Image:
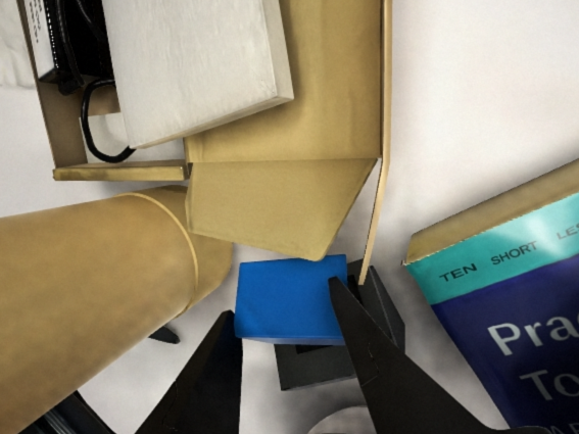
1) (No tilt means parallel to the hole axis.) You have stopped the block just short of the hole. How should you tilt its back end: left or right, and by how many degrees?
Left, 2°
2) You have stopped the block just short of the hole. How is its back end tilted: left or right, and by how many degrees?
Right, 2°
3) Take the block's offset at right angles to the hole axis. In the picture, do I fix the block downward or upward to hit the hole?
Fix it upward in the picture.
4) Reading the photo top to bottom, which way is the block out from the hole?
Toward the bottom
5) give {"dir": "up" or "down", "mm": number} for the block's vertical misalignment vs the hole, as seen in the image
{"dir": "down", "mm": 2.3}
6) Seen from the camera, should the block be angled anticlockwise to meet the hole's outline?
Yes
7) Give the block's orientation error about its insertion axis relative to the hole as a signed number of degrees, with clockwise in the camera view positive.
14°
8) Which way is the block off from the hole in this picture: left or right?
left
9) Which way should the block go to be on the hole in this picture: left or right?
right
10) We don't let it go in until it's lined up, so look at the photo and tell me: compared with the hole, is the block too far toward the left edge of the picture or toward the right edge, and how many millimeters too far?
Toward the left edge, 2.4 mm
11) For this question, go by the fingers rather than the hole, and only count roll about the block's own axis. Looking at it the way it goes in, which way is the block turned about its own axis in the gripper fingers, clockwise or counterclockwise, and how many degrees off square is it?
15° clockwise
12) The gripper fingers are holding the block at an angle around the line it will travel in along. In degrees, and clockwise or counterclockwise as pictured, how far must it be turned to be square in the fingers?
15 degrees, counterclockwise
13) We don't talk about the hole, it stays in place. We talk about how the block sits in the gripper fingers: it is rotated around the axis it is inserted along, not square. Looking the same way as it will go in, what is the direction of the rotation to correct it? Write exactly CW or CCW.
CCW
